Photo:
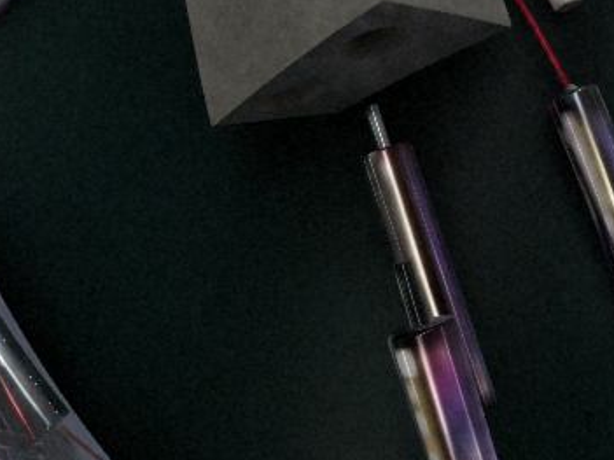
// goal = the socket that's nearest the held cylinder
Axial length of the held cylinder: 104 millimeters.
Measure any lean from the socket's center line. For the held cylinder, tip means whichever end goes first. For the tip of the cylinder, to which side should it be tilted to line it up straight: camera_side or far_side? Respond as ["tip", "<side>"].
["tip", "camera_side"]
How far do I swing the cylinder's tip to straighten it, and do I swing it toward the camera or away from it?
4°, toward the camera
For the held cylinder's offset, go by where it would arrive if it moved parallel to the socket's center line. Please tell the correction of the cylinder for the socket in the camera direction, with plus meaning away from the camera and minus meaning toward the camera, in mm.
-3 mm
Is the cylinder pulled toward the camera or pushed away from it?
pushed
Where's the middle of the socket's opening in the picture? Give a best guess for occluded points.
[376, 43]
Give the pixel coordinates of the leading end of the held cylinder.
[401, 261]
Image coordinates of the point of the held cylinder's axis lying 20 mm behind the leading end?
[438, 381]
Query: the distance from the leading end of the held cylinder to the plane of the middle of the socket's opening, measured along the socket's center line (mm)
34 mm
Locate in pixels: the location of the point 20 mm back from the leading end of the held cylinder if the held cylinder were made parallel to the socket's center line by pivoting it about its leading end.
[437, 379]
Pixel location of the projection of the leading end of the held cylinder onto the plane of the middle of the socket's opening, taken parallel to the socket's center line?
[344, 59]
